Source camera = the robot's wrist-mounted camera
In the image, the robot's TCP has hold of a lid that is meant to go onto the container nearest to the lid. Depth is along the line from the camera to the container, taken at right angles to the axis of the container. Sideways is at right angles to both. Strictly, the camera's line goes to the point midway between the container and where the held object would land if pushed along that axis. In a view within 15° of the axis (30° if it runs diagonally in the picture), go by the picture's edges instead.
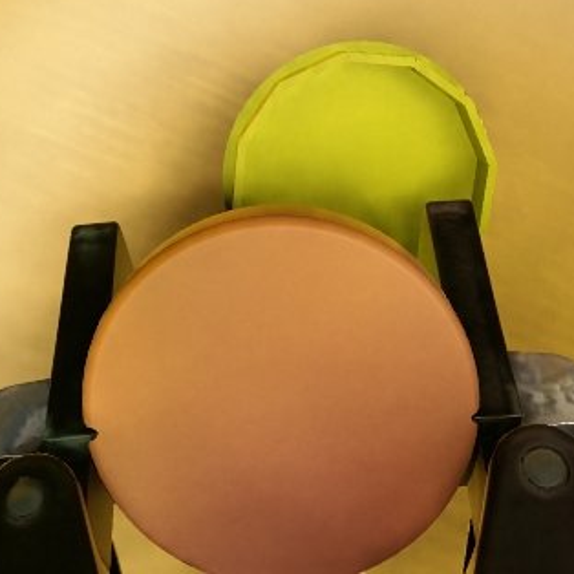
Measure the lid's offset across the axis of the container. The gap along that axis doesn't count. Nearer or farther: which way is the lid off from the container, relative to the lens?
Farther

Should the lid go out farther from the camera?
No

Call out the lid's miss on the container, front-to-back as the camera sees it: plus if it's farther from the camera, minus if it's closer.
+13 mm

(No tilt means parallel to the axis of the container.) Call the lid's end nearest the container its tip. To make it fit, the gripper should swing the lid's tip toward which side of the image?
Left

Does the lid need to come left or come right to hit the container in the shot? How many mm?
Right, 23 mm

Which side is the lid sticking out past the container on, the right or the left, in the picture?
left

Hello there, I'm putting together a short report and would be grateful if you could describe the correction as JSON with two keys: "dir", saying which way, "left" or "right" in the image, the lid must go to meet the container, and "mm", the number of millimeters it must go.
{"dir": "right", "mm": 23}

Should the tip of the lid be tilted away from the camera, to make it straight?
No

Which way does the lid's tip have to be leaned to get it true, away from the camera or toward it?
Toward

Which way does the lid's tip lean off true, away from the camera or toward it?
Away
